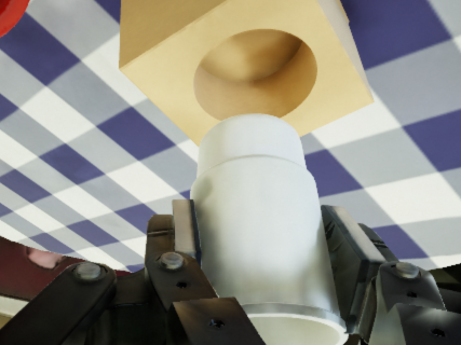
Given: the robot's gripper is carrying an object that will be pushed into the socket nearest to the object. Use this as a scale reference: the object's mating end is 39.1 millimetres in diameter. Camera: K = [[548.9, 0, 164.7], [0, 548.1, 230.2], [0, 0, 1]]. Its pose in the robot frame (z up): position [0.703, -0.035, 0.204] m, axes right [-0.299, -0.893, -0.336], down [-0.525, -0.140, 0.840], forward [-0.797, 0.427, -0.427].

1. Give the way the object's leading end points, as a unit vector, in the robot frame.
[0.07, 0.31, -0.95]
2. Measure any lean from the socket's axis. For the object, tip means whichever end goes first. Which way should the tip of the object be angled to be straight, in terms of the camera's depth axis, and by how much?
Away from the camera, 5°
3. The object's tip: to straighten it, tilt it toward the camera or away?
Away, by 5°.
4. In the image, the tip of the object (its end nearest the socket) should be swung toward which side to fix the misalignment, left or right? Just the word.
left
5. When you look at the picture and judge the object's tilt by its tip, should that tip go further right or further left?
The tip should go further left.
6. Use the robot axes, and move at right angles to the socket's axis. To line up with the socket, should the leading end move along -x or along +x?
-x
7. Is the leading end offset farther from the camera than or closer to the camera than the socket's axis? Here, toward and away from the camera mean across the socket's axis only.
Closer
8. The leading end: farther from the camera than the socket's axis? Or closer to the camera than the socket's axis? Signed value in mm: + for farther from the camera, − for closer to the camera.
-2
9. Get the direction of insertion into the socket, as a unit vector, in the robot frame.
[0.00, 0.37, -0.93]
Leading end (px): (248, 139)
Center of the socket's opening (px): (254, 81)
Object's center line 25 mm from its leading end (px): (252, 204)
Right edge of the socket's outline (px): (317, 68)
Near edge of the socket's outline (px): (247, 30)
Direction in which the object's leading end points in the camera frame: [0.02, -0.88, 0.48]
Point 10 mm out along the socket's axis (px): (257, 100)
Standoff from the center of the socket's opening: 29 mm
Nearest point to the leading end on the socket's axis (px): (264, 140)
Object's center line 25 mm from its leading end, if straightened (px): (257, 199)
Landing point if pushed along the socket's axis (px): (239, 80)
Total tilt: 6°
